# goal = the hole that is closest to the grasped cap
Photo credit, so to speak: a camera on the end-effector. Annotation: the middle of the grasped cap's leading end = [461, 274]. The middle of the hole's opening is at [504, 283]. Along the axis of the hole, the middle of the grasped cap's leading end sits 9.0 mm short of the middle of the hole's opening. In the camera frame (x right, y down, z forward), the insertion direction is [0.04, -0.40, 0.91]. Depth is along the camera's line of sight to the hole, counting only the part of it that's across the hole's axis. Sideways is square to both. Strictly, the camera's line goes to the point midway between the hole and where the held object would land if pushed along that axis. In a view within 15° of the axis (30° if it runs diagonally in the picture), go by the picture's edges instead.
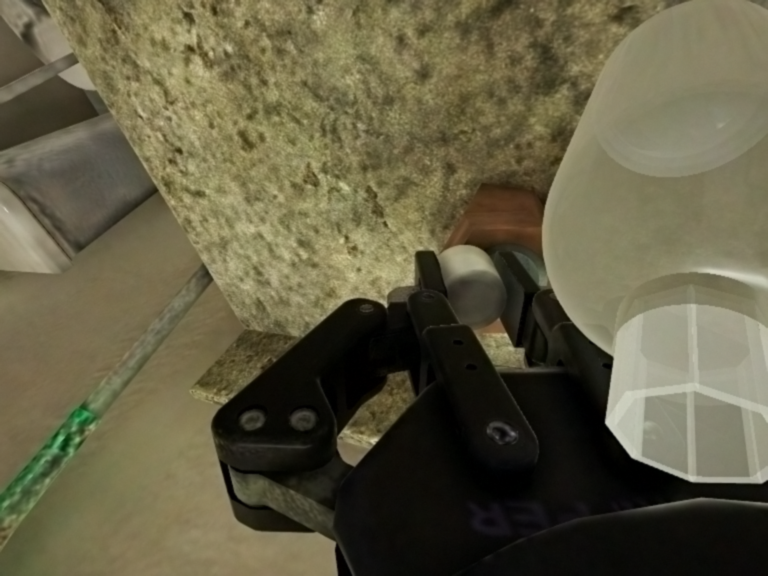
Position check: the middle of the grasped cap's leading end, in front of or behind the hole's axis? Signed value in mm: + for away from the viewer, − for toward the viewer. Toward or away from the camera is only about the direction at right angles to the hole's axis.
-16.0
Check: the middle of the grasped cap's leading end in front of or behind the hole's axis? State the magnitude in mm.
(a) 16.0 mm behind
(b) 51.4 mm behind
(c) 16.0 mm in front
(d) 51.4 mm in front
c
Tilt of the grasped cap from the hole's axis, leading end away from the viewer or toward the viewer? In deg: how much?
Toward, 4 degrees
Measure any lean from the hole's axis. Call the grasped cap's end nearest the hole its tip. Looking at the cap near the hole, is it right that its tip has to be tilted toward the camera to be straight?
No
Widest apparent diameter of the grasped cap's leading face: 66 px
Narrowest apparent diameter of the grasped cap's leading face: 57 px
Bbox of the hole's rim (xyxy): [469, 251, 539, 314]
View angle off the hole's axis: 27 degrees
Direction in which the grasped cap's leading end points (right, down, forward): [0.01, -0.46, 0.89]
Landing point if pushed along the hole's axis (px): [458, 266]
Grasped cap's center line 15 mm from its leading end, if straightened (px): [466, 289]
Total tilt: 4 degrees
